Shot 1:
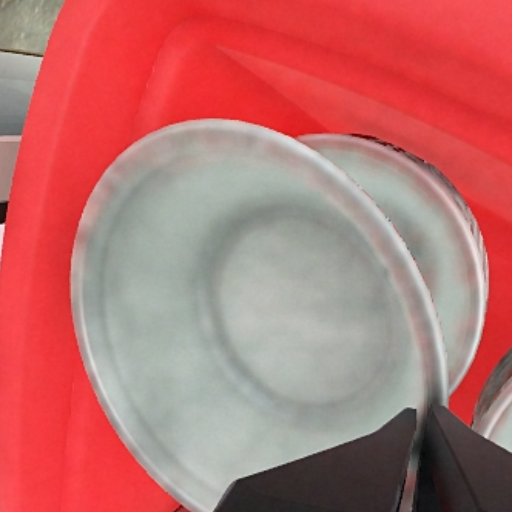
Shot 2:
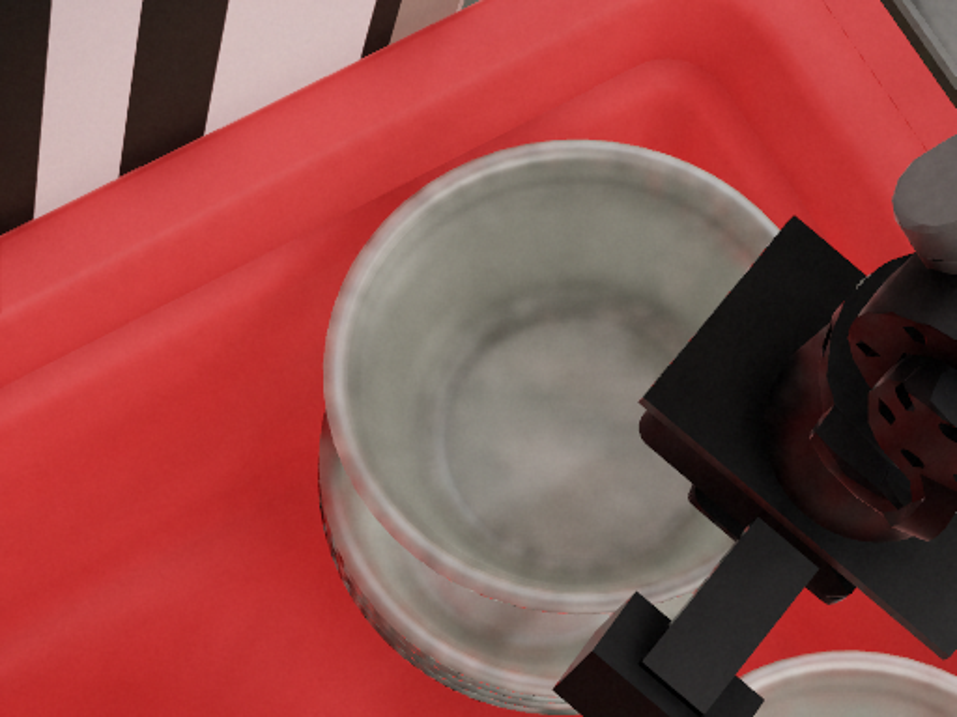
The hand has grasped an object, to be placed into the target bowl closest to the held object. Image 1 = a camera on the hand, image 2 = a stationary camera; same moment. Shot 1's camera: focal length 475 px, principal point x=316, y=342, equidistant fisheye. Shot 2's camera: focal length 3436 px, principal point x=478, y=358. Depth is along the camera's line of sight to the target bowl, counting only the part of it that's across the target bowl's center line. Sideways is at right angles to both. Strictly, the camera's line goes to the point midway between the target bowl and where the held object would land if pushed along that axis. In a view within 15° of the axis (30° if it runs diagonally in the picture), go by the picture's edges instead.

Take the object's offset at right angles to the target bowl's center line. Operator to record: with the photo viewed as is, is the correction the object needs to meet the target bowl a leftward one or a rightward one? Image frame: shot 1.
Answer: Leftward
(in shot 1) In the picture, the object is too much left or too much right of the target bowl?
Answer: Too much right
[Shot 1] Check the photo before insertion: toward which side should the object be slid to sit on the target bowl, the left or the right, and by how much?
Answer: The left, 1.0 mm
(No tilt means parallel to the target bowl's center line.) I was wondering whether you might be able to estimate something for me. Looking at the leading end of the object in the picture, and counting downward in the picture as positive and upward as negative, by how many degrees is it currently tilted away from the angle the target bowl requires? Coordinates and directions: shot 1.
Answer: -4°
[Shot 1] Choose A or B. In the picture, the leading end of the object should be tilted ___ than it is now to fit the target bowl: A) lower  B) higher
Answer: A
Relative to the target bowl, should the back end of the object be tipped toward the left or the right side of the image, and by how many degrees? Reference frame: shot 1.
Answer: Toward the right side, 8 degrees
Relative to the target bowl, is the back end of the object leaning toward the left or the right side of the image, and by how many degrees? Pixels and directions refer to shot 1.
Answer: Toward the left side, 8 degrees
